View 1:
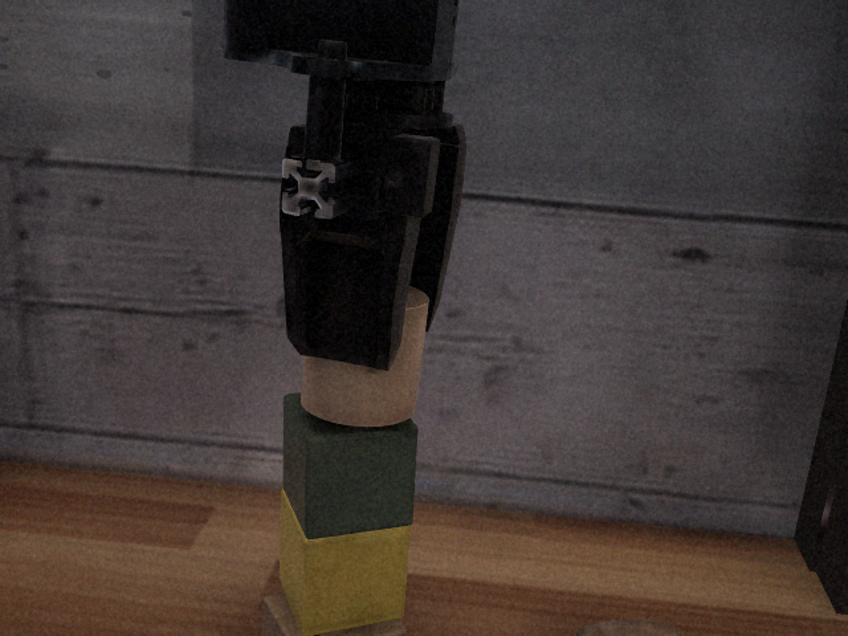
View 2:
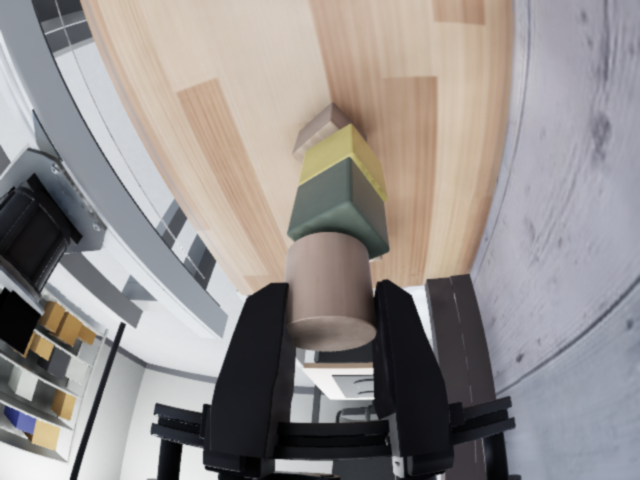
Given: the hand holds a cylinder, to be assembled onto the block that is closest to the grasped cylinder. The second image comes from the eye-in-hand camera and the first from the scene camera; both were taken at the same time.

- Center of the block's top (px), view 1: (349, 408)
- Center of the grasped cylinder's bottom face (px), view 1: (358, 404)
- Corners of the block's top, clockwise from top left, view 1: (282, 391), (386, 383), (419, 426), (306, 437)
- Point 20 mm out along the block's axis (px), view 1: (352, 333)
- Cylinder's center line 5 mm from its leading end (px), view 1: (360, 384)
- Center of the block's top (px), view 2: (339, 244)
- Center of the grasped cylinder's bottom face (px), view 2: (327, 259)
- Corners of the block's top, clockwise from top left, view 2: (284, 235), (350, 202), (392, 253), (331, 276)
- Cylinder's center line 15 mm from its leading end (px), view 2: (328, 297)
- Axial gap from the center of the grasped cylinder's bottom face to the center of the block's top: 3.6 mm
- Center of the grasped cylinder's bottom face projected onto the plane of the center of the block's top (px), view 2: (327, 251)
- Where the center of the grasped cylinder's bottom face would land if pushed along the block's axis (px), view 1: (357, 417)
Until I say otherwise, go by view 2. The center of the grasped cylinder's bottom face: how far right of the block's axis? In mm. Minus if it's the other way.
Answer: -4.0
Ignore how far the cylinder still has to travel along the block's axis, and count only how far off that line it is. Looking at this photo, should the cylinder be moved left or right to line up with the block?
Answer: It should be moved right.
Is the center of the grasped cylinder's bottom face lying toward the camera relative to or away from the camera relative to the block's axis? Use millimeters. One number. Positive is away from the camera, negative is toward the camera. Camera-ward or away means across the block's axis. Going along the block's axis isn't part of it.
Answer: 3.8
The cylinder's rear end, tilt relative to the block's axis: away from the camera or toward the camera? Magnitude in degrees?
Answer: 1° away
